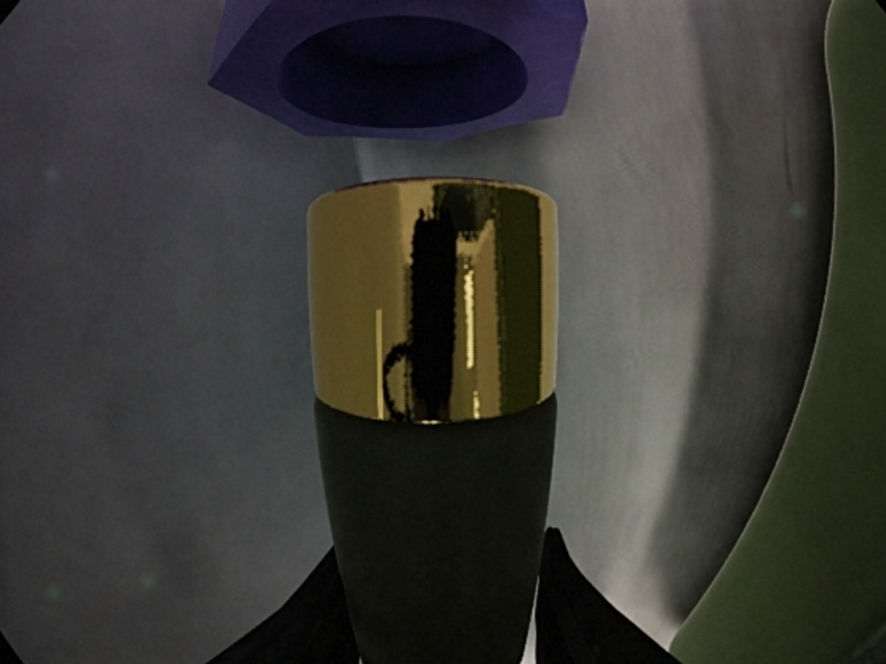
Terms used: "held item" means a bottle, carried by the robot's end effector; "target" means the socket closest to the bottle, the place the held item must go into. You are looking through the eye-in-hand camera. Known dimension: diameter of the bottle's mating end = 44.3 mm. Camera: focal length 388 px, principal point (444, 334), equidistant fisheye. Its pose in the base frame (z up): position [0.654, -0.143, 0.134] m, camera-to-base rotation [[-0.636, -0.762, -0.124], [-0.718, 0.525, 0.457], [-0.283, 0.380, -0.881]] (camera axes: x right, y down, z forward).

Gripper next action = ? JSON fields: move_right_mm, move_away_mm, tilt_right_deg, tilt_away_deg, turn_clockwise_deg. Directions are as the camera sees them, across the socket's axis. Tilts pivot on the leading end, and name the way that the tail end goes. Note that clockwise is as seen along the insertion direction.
{"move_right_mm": -5.9, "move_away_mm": 3.1, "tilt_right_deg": -1, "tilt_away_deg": 1, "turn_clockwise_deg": 0}

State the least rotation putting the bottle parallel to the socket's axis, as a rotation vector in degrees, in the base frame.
[-1, -1, -1]

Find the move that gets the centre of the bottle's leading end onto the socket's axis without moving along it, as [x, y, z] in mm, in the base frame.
[3.9, 5.4, -0.8]
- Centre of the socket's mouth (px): (401, 86)
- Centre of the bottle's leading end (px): (432, 205)
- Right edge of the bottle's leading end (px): (549, 208)
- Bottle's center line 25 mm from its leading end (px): (434, 342)
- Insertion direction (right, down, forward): [0.00, -0.99, -0.17]
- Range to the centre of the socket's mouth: 8.2 cm
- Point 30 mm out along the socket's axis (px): (400, 230)
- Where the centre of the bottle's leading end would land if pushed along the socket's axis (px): (432, 79)
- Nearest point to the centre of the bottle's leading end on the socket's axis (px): (400, 208)
